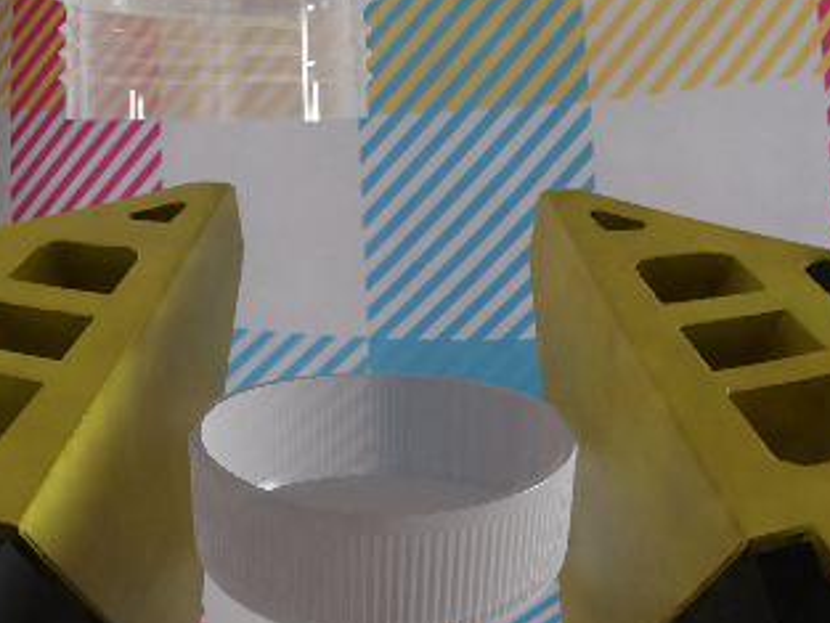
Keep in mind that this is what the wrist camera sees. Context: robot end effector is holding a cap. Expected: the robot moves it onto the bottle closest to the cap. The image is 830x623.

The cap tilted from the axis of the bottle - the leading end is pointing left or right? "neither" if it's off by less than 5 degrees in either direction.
neither
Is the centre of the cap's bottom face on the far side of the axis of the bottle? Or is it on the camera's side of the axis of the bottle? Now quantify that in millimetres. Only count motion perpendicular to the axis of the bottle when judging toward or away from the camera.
Can't tell exactly from this view: somewhere between 25.0 mm to the camera's side and 9.0 mm to the camera's side. A closer look or another angle would help.
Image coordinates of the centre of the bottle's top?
(216, 120)
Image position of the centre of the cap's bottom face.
(382, 429)
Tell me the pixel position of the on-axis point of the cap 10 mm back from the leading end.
(381, 507)
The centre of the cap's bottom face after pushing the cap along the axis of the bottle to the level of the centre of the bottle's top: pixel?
(365, 118)
